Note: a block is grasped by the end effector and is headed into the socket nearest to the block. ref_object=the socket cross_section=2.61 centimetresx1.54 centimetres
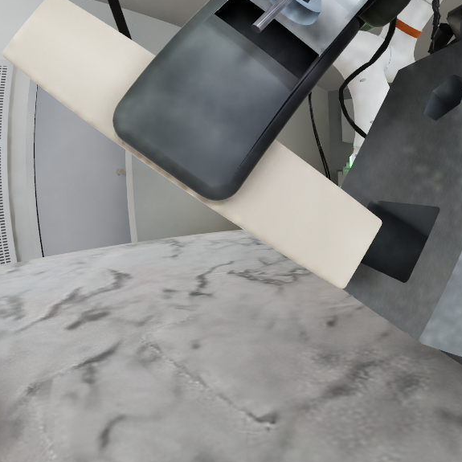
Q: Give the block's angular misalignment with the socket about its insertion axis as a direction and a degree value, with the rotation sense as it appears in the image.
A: anticlockwise 3 deg

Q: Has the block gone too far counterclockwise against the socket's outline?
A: Yes
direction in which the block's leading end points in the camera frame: [0.78, 0.54, 0.32]
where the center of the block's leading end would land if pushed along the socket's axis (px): [362, 260]

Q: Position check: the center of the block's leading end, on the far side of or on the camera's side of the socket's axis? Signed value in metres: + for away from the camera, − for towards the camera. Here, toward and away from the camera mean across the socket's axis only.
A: 0.003

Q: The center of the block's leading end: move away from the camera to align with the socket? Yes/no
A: no

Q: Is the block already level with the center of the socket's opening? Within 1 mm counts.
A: no
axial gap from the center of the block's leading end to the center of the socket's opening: 0.008 m

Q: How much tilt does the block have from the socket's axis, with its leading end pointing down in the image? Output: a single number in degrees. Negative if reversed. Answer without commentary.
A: 6
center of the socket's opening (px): [385, 234]
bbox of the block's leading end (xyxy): [298, 214, 385, 291]
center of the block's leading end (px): [335, 246]

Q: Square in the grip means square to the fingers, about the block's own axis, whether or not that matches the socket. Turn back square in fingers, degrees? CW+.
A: +4°

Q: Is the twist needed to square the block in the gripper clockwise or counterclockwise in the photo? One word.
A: clockwise

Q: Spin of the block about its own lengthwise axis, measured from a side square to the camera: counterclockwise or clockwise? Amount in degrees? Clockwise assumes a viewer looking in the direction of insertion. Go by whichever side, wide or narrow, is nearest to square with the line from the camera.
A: 7° counterclockwise

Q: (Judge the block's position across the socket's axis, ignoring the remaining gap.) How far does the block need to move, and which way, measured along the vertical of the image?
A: 7 mm toward the top
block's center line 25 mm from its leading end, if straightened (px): [229, 190]
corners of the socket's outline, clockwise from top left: [370, 199], [441, 207], [406, 284], [343, 254]
